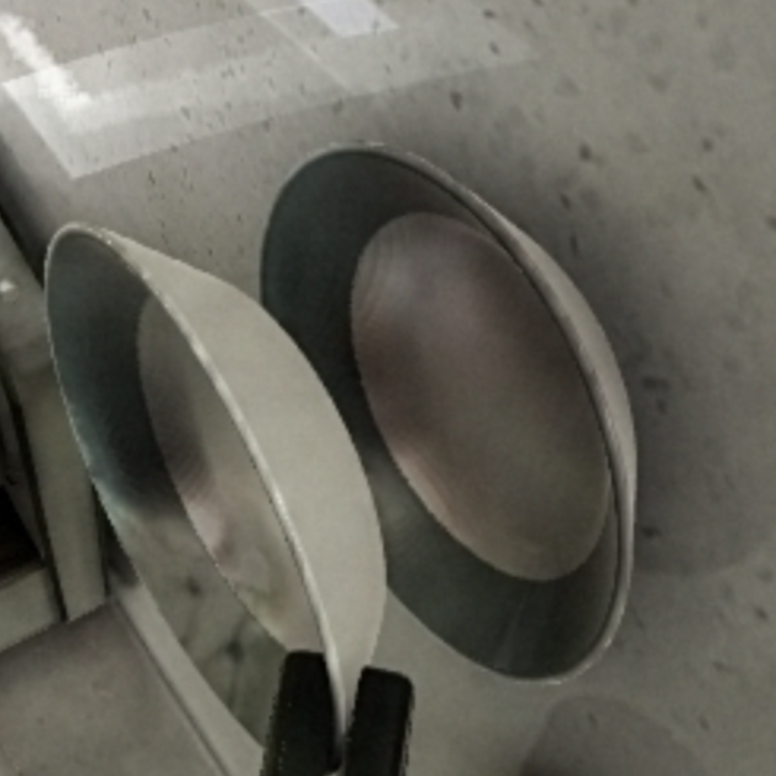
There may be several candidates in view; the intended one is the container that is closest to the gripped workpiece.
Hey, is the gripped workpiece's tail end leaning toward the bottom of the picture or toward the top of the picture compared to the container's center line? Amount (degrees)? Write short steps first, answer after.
Leading end at [283, 460]
20 mm back along its center line: [168, 514]
If it were straight, that would be at [168, 515]
The difference has a component of 1.2 px toward the top of the picture
At about 6.77 px/mm, that's 1.2 / 6.77 = 0.2 mm
Its tail end leans asin(0.2 / 20) = 1° that way, so its leading end points toward the bottom of the picture
Answer: 1° up
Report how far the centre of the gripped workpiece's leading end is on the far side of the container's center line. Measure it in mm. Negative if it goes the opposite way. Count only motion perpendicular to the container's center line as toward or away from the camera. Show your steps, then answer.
Leading end at [283, 460], container at [411, 428]
Gap along the axis ≈ 18.5 mm
Pushed straight in, it lands at [380, 415]
Its miss has a component of 22.4 px further from the camera
Scale that way ≈ 2.97 px/mm
Offset = 22.4 / 2.97 = 7.5 mm
Answer: 7.5
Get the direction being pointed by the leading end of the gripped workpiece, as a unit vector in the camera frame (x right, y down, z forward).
[0.81, -0.45, 0.38]
